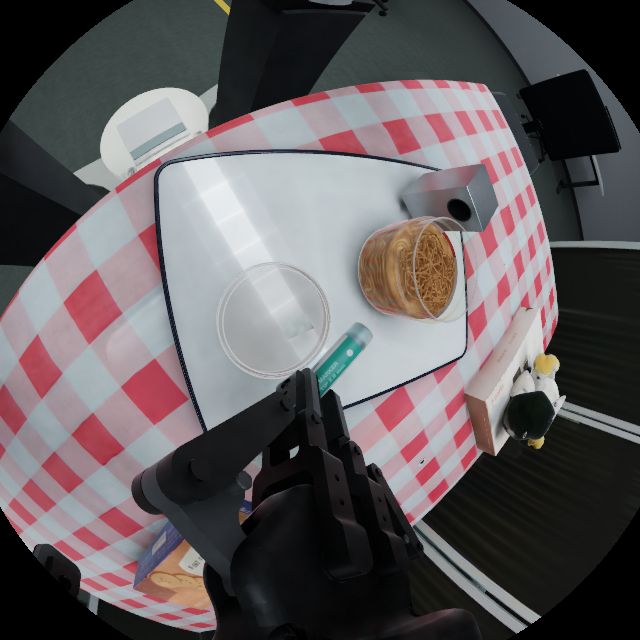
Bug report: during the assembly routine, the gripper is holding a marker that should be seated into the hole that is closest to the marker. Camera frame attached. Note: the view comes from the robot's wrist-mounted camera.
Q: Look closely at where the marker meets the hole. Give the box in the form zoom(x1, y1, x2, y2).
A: zoom(260, 160, 530, 430)
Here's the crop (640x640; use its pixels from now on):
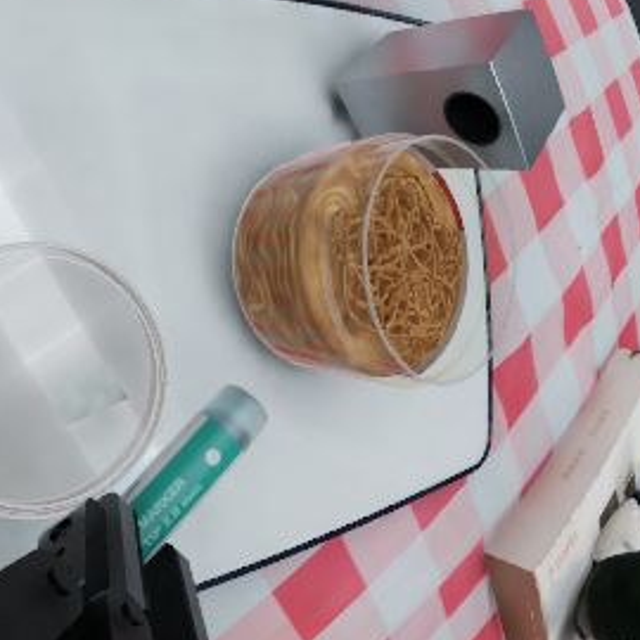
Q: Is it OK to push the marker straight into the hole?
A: Not yet. Tilt the marker's back end 3° further from the camera, pivoting on its leading end. Shift the marker 7 mm nearer to the camera. Then push it straight in.
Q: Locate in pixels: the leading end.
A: [248, 401]
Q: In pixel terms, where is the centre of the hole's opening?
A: [472, 119]
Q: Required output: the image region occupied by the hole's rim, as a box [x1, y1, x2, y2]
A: [446, 94, 498, 143]
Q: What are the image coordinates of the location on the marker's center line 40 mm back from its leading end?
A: [145, 515]
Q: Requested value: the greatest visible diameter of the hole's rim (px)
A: 58 px
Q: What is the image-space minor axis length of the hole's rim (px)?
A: 41 px
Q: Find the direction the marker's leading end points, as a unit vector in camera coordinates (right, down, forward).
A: [0.67, -0.71, 0.22]
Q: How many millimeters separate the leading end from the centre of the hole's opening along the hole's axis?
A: 127 mm
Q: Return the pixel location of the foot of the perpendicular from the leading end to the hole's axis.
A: [253, 396]
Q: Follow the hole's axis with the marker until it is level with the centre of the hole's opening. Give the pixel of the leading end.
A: [463, 130]
